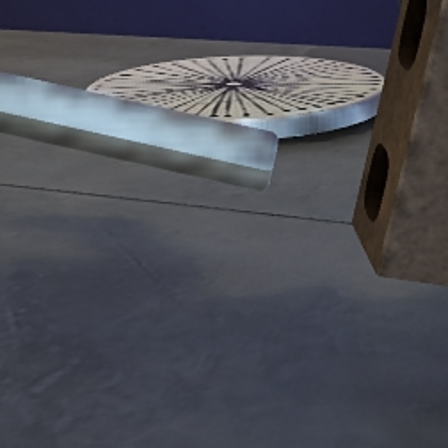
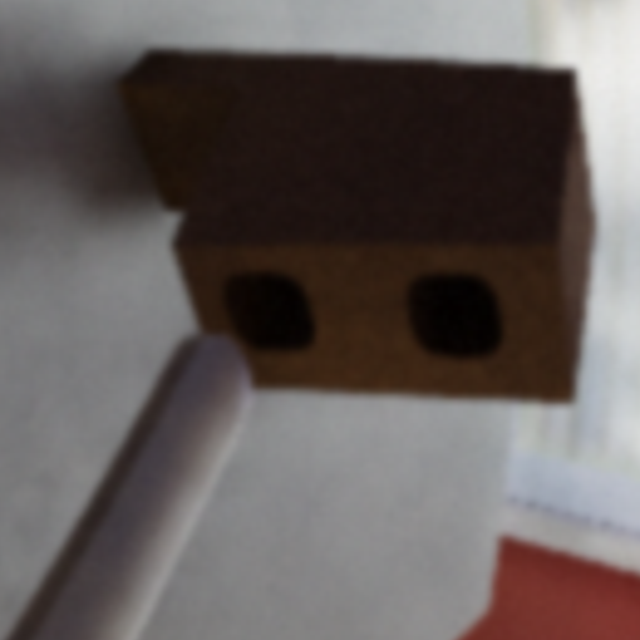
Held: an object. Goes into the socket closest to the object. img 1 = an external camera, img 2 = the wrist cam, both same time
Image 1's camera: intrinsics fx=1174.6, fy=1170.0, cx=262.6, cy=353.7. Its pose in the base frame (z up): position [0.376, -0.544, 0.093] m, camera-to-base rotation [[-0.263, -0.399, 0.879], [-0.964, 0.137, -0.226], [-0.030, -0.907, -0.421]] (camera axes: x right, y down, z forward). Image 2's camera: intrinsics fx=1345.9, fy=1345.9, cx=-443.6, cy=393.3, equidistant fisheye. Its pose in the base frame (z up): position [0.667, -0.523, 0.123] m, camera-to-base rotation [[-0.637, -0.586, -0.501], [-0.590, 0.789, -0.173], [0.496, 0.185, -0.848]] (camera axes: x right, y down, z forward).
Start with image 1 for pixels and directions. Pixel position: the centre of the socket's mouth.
[376, 182]

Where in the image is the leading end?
[274, 163]

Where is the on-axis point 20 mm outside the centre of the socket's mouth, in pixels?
[250, 162]

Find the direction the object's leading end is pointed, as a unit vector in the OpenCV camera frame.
[0.98, 0.19, 0.03]

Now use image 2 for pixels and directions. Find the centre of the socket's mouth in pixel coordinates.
[269, 312]

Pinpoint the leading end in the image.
[216, 369]

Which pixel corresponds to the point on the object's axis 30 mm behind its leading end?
[116, 548]

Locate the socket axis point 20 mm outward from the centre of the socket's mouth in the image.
[223, 431]

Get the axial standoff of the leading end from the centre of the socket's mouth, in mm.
15.6 mm

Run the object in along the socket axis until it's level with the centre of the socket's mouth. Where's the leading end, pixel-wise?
[252, 279]

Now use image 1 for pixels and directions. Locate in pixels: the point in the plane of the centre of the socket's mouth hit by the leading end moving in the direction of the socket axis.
[369, 178]

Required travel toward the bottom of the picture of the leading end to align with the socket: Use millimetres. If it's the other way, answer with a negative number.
0.5

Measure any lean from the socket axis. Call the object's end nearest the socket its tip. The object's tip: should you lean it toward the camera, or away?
away

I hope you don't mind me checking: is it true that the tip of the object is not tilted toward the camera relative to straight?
No

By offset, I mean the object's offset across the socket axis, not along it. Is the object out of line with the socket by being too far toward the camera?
No

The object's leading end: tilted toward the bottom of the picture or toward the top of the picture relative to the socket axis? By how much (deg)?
down, 2°

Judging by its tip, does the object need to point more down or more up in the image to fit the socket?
up

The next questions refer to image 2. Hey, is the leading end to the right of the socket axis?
no

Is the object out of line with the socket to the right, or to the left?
left

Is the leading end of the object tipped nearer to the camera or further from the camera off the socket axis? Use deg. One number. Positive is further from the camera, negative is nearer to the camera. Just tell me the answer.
7
